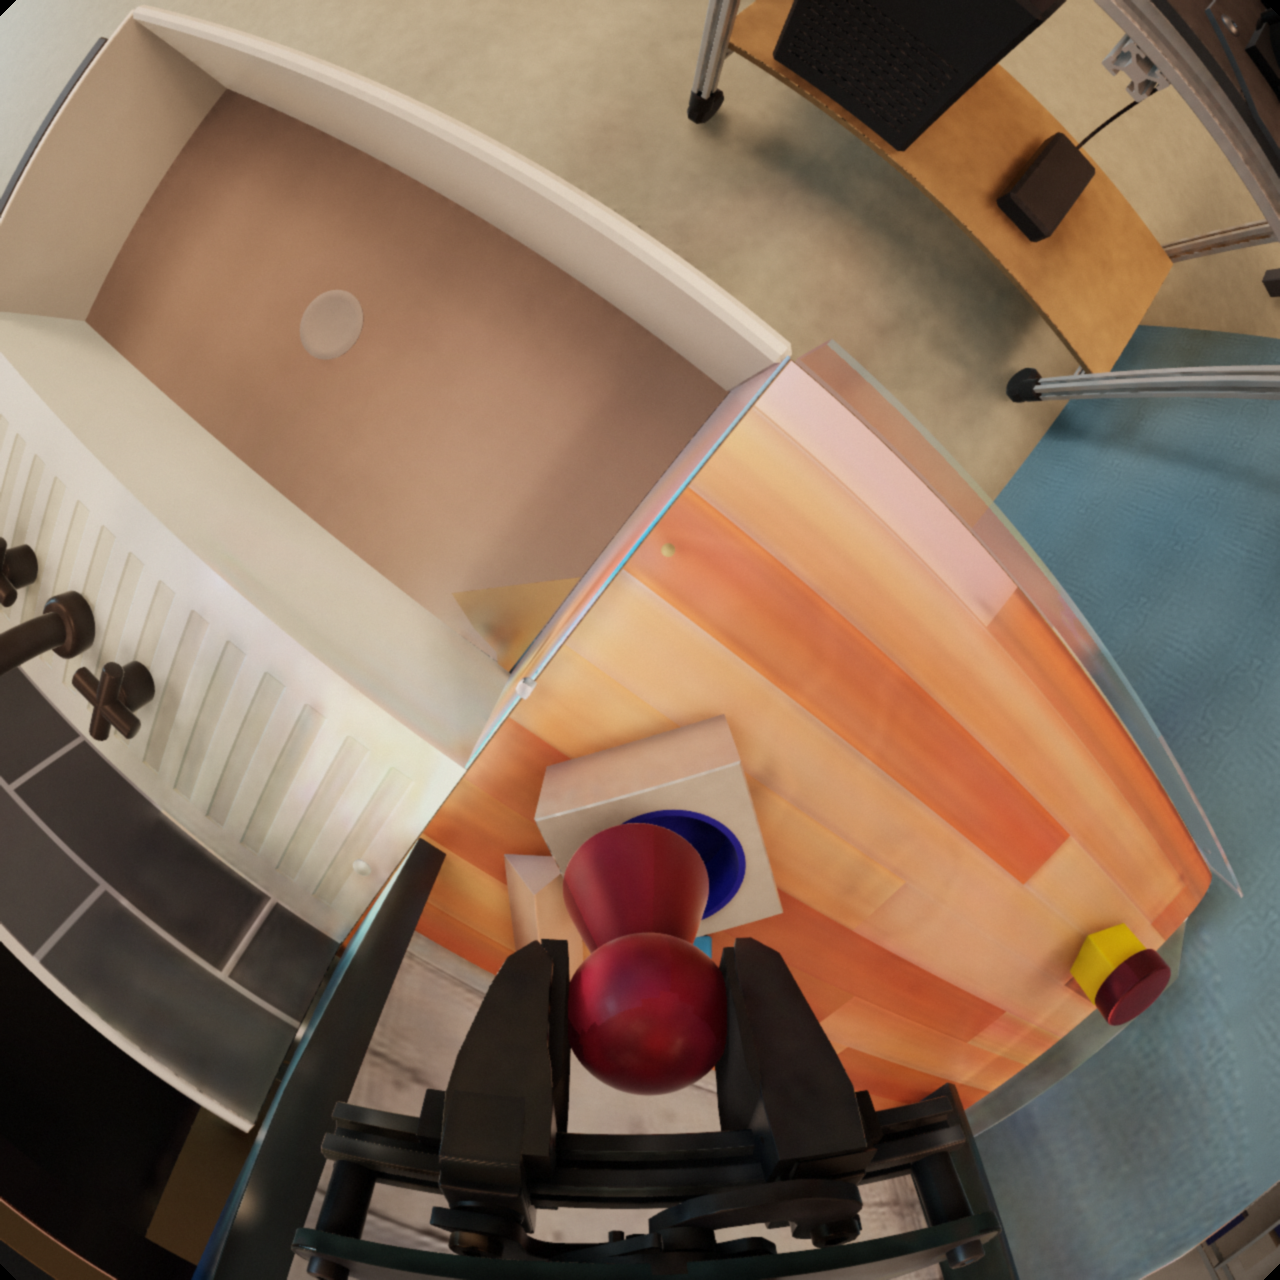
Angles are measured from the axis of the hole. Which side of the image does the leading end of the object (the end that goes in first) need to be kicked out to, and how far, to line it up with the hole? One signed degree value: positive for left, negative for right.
-2°
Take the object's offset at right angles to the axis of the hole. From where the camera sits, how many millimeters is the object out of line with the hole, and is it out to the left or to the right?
9.6 mm, to the left
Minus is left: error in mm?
-9.6 mm
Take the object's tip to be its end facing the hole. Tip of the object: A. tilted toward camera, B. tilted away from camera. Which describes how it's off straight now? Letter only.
B
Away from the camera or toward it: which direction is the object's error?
Toward the camera.
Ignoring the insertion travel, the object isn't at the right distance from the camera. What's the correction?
Move it farther from the camera.
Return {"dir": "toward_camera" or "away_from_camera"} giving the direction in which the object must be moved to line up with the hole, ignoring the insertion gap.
{"dir": "away_from_camera"}
